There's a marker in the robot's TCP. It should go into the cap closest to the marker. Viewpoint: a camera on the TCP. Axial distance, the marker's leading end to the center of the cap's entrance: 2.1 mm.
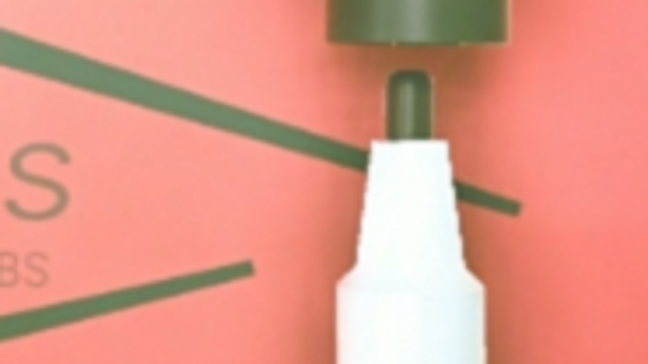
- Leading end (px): (408,69)
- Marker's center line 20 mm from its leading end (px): (409,309)
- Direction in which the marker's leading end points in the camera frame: [0.00, -1.00, 0.01]
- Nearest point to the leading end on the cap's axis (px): (415,70)
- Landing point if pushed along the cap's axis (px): (409,44)
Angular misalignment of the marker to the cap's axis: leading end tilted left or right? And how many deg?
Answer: Left, 1°
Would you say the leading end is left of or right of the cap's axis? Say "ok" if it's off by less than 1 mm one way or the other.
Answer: ok
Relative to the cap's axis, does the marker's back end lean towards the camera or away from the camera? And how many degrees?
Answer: 0°
